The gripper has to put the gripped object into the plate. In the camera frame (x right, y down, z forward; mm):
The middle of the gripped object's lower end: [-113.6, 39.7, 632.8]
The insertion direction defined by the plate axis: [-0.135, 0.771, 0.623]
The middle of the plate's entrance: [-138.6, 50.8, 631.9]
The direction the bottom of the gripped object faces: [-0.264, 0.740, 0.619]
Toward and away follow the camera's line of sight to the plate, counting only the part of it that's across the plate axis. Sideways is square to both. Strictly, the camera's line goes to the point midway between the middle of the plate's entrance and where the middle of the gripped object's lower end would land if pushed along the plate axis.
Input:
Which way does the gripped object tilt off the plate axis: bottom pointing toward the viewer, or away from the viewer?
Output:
Away

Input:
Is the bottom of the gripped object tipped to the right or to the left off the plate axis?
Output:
Left

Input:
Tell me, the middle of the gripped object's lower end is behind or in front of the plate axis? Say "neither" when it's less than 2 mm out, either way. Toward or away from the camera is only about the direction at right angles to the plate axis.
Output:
Behind

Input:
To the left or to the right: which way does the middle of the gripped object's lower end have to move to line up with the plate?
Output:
Left
